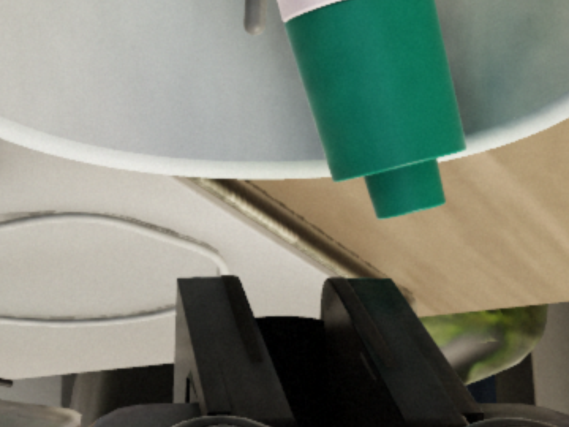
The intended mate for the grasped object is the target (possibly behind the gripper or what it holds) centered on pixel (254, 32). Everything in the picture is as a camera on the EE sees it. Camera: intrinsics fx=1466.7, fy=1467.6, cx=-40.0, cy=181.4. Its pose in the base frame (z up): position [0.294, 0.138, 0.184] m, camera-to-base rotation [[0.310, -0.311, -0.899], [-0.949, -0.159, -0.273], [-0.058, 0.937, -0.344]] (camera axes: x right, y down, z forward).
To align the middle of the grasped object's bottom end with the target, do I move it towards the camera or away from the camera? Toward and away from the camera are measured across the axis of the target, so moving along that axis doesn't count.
towards
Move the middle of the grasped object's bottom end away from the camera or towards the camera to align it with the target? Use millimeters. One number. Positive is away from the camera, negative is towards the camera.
-4.3
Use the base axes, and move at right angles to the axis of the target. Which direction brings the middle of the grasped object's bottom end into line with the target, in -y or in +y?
+y
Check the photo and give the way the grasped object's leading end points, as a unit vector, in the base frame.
[0.02, 0.06, -1.00]
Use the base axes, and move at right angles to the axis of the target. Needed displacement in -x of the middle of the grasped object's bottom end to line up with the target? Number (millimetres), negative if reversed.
-2.9
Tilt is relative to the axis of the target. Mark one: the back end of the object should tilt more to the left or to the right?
left
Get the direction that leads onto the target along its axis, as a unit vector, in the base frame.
[0.00, 0.00, -1.00]
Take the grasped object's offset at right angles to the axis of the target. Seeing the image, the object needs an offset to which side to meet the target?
The left
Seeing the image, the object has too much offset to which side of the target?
The right
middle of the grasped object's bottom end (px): (274, 327)
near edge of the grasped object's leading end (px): (275, 315)
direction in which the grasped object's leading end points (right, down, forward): [0.01, -0.95, 0.31]
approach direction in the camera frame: [0.06, -0.94, 0.34]
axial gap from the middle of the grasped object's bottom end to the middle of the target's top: 35.0 mm
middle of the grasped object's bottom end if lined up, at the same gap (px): (258, 317)
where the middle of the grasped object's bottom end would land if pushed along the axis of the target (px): (270, 47)
